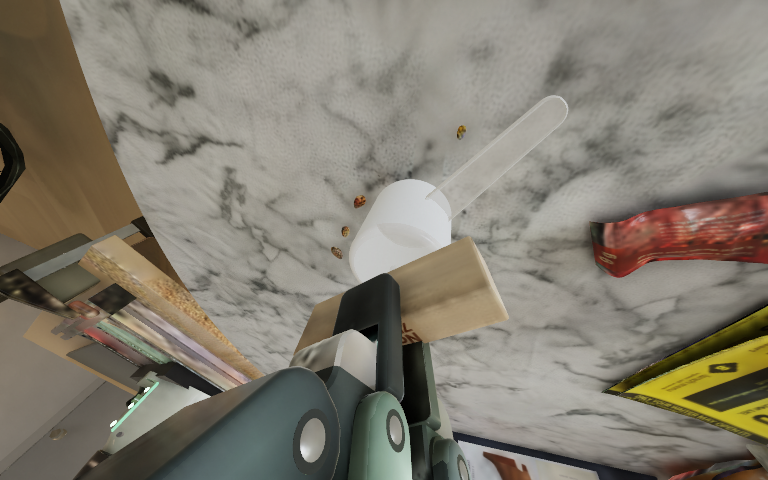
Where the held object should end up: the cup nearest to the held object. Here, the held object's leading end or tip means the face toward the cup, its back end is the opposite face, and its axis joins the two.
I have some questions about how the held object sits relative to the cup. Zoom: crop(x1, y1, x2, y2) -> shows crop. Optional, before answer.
crop(230, 110, 510, 390)
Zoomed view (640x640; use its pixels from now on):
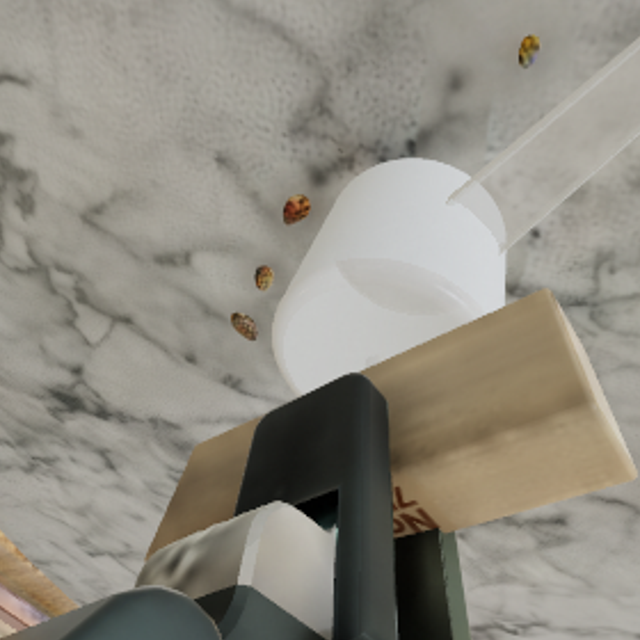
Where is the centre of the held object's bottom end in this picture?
(365, 402)
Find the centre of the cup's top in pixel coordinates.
(378, 368)
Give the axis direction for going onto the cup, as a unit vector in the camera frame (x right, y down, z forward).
[0.23, -0.57, 0.78]
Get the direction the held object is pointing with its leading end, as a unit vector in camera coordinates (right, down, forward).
[0.10, -0.55, 0.83]
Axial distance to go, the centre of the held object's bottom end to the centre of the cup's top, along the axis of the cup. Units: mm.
6 mm
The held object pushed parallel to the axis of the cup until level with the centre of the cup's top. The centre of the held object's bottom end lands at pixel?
(372, 379)
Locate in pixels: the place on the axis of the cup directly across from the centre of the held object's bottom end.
(372, 392)
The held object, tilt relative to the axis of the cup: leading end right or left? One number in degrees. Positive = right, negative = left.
-7.2
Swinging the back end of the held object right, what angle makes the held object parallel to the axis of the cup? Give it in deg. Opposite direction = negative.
-7.2
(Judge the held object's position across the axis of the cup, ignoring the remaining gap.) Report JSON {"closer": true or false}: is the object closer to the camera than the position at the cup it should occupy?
{"closer": false}
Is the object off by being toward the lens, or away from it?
Away from the lens, 3 mm.
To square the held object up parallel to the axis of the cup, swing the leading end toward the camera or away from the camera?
Toward
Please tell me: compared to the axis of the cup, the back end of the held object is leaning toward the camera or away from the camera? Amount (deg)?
4.0° toward
